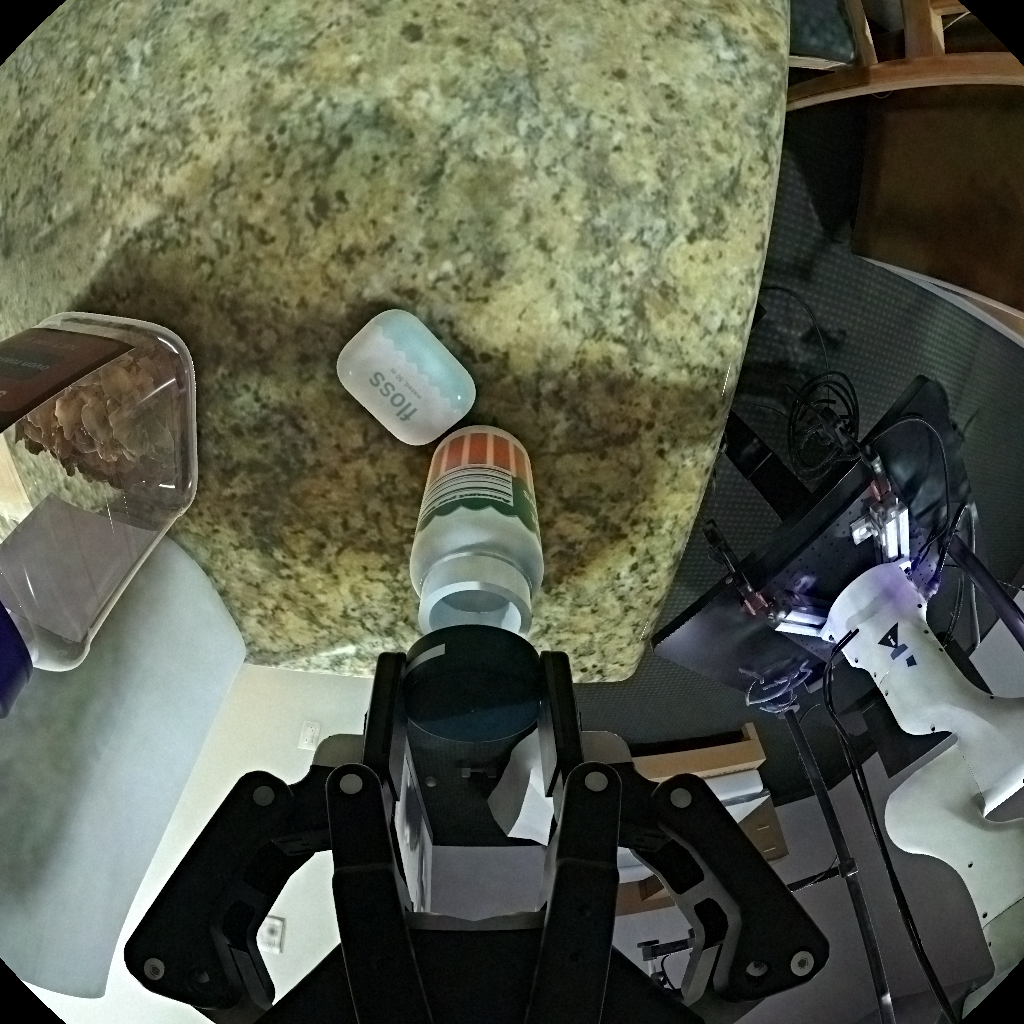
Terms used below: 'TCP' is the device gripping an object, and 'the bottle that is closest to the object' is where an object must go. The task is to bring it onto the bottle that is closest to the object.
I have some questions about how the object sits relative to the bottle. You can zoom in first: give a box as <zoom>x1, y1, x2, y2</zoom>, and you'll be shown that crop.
<zoom>340, 530, 570, 760</zoom>
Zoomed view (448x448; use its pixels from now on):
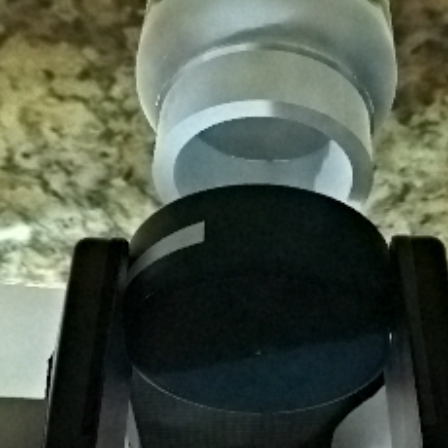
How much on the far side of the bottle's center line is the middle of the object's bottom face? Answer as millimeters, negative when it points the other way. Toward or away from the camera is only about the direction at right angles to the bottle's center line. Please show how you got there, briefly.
Leading end at (258, 272), bottle at (262, 180)
Gap along the axis ≈ 22.9 mm
Pushed straight on, it lands at (260, 162)
Its miss has a component of 18.1 px nearer to the camera
Scale that way ≈ 3.89 px/mm
Offset = 18.1 / 3.89 = 4.7 mm
Answer: -4.7
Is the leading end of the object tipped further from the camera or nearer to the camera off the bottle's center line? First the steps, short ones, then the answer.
If it were straight, the object would be seen about 54° from end-on
It's seen about 52° from end-on
Its back end leans 54 - 52 = 2° nearer to the camera, so its leading end points further from the camera
Answer: further
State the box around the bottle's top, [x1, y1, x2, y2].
[152, 101, 372, 246]
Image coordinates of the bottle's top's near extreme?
(264, 100)
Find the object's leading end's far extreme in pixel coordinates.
(258, 344)
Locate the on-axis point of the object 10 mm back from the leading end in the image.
(258, 325)
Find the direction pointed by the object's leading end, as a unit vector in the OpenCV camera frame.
[-0.06, -0.54, 0.84]
